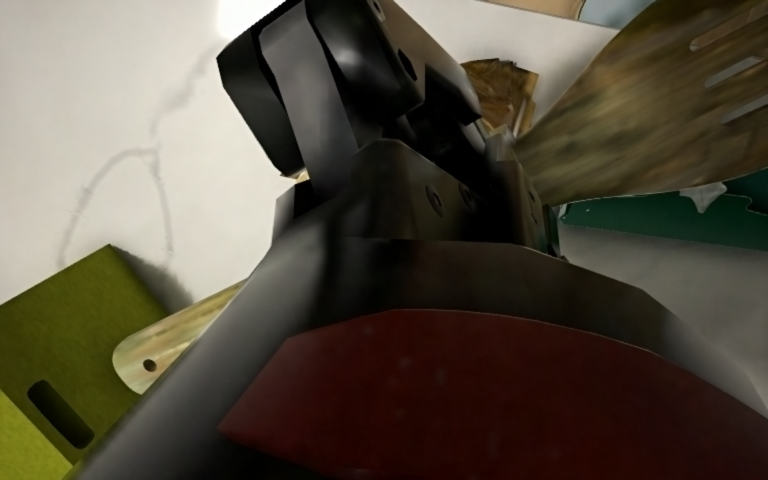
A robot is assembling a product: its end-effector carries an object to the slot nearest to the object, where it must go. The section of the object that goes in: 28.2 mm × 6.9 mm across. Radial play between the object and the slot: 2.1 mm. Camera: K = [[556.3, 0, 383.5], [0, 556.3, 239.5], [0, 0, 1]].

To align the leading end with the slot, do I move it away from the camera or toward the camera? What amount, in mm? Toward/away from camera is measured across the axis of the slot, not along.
22 mm toward
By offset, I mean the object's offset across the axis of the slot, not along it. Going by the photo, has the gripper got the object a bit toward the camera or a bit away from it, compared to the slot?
A bit away from the camera, 22 mm.
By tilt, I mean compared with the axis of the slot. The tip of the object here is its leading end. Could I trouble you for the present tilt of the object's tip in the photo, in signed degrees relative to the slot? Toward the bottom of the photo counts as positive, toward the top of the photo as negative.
-4.7°
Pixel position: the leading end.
(124, 376)
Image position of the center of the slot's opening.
(61, 415)
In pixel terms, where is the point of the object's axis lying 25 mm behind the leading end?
(166, 355)
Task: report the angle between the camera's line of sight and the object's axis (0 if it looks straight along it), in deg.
44.2
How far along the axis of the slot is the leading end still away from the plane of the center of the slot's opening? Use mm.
16 mm
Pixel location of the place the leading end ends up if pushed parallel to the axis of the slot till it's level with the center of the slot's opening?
(100, 391)
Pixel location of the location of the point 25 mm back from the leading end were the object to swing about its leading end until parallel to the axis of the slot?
(164, 350)
